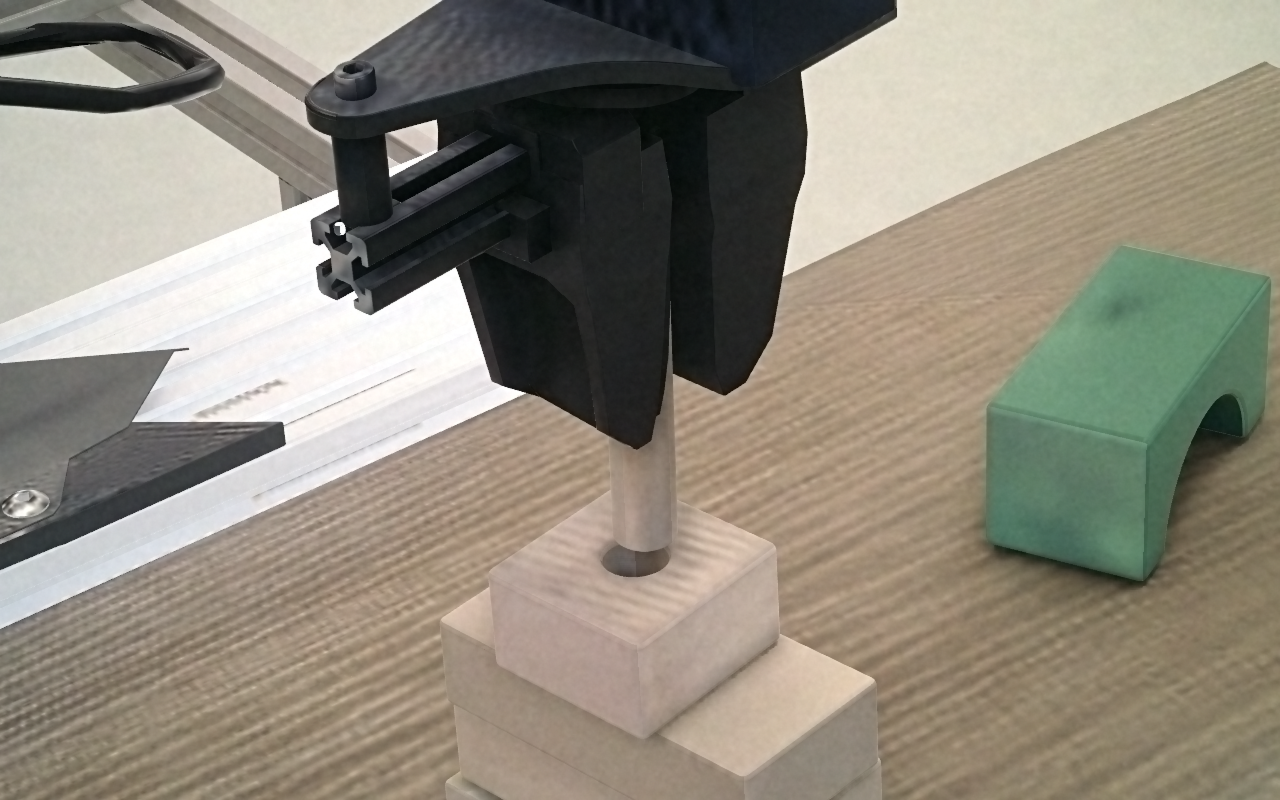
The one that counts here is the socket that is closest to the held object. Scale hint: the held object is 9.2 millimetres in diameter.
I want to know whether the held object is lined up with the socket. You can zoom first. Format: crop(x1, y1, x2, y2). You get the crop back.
crop(520, 420, 720, 620)
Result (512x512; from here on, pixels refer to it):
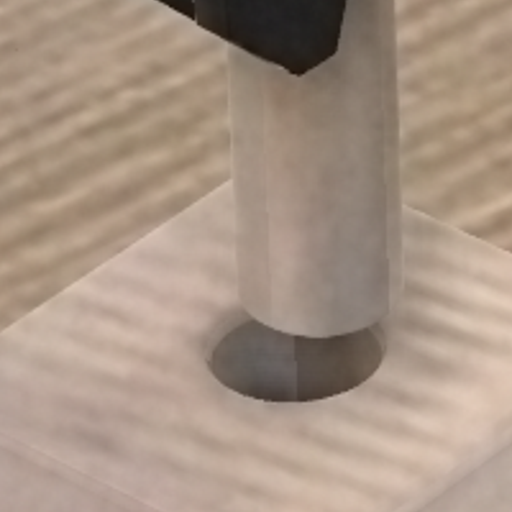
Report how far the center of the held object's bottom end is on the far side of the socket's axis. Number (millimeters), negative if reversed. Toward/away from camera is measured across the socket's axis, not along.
0
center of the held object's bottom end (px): (321, 291)
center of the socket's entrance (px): (295, 345)
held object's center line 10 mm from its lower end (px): (315, 141)
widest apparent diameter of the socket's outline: 175 px
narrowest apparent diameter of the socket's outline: 99 px
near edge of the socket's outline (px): (298, 396)
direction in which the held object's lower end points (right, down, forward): [0.03, 0.83, 0.55]
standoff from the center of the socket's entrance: 3 mm
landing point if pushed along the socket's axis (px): (324, 342)
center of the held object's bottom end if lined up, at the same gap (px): (292, 294)
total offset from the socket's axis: 2 mm
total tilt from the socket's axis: 1°
